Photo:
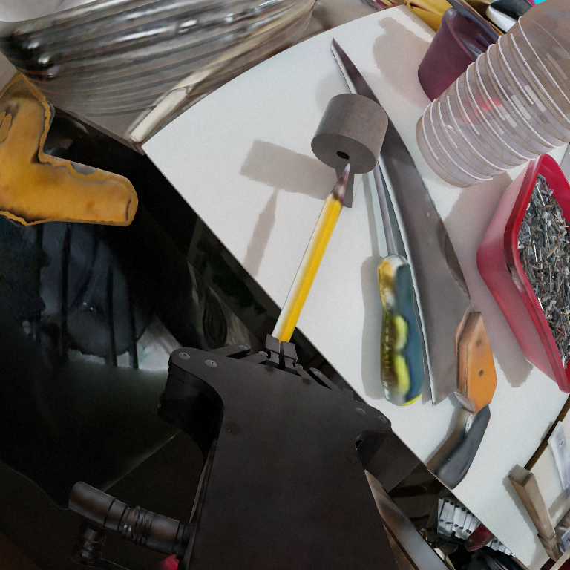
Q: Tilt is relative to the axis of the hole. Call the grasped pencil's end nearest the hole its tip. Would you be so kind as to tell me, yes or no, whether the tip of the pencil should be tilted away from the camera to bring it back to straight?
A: Yes
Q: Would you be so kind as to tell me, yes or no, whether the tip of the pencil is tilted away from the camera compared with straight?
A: No
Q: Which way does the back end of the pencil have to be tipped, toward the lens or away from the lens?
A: Toward the lens
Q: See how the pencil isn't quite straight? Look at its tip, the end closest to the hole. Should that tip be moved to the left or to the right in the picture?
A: Left
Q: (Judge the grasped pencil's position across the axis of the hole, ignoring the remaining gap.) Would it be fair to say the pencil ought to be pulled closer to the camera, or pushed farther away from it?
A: pulled
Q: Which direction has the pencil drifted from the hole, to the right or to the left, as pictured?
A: It has drifted to the right.
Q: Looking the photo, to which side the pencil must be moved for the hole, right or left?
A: Left
